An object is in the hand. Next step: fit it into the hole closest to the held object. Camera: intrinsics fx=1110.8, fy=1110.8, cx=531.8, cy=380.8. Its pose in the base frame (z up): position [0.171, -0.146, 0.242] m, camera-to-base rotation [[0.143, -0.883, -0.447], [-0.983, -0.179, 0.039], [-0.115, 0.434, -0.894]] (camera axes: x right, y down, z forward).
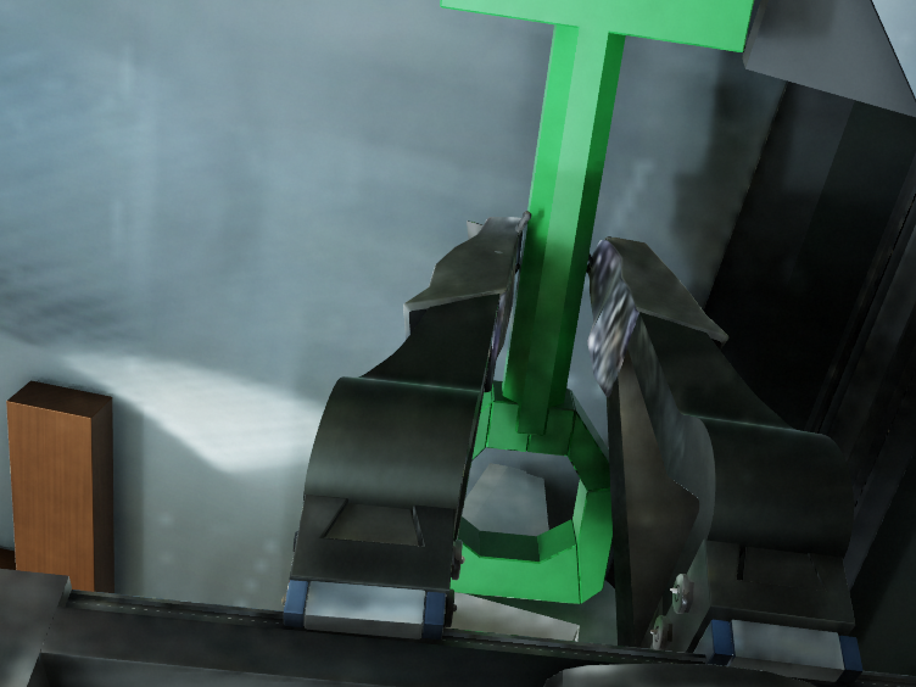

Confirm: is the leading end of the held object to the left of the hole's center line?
no
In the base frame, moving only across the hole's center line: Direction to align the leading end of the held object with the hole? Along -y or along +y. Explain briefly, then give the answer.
Move right ≈ -2.7 mm, along [-0.10, -0.99, 0.03]
Move to the far side ≈ -7.4 mm, along [0.00, -0.03, -1.00]
y: -2.7 × -0.99 + -7.4 × -0.03 = 2.9 mm
Answer: +y
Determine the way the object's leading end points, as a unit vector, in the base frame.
[-1.00, -0.01, 0.10]
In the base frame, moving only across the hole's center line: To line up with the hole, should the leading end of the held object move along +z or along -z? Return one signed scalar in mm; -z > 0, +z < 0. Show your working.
Move right ≈ -2.7 mm, along [-0.10, -0.99, 0.03]
Move to the far side ≈ -7.4 mm, along [0.00, -0.03, -1.00]
z: -2.7 × 0.03 + -7.4 × -1.0 = 7.3 mm
Answer: -7.3
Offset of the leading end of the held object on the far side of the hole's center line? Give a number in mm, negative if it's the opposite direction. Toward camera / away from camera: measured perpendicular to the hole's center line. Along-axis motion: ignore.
7.4
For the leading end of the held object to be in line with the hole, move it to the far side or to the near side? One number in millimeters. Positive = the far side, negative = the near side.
-7.4
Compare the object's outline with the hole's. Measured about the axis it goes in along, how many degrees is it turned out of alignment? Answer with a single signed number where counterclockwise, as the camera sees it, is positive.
+9 degrees
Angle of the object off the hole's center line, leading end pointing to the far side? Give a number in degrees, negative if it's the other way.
-5
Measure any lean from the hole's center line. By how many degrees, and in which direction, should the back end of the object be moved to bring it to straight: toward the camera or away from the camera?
5°, toward the camera
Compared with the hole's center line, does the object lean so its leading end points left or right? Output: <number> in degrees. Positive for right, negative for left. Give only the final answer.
6
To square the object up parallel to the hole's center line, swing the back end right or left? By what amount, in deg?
right, 6°
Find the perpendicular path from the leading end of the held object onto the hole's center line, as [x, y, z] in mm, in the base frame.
[0.3, 2.9, 7.3]
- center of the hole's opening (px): [479, 617]
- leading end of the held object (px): [503, 583]
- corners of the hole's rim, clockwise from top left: [388, 573], [579, 625], [574, 664], [374, 609]
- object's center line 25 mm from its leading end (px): [519, 476]
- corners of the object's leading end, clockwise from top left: [420, 561], [582, 577], [588, 605], [418, 589]
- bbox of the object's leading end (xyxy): [418, 561, 588, 605]
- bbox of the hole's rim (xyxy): [374, 573, 579, 664]
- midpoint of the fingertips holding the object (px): [552, 246]
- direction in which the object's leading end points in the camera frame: [-0.14, 0.92, 0.36]
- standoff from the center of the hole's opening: 4.5 mm
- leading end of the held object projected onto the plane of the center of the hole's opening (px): [498, 599]
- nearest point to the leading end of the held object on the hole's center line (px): [484, 601]
